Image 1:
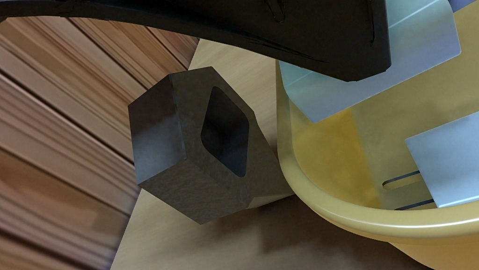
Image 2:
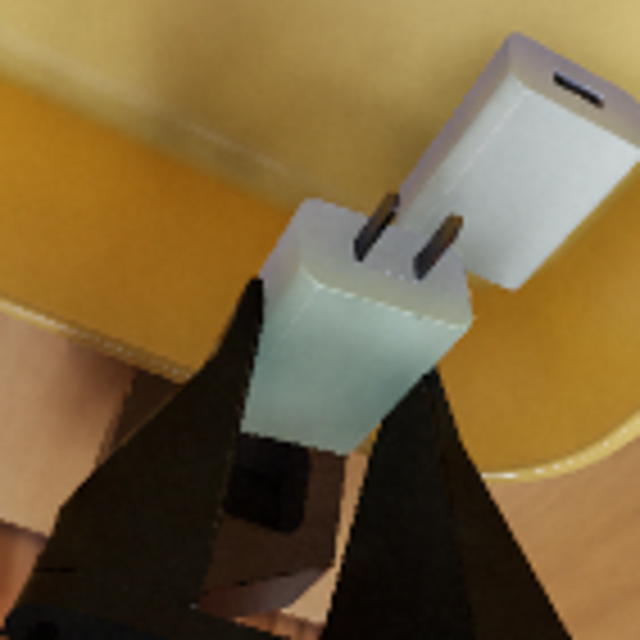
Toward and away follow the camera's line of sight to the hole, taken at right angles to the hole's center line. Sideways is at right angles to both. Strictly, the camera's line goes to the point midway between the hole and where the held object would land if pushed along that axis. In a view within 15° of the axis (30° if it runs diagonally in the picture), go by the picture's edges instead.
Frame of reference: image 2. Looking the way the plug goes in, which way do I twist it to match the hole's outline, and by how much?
Clockwise, 9.5°
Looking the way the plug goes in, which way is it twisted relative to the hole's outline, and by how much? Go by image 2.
Counterclockwise, 9.5°
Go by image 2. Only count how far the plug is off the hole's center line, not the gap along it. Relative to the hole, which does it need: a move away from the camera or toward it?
away
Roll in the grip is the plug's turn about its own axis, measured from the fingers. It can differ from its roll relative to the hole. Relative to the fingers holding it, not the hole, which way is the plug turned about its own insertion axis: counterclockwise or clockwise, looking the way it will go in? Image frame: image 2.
Counterclockwise
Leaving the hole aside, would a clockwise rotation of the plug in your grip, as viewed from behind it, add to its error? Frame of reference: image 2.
No
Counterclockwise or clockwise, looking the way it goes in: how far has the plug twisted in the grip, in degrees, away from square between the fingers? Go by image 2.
counterclockwise, 8.3 degrees
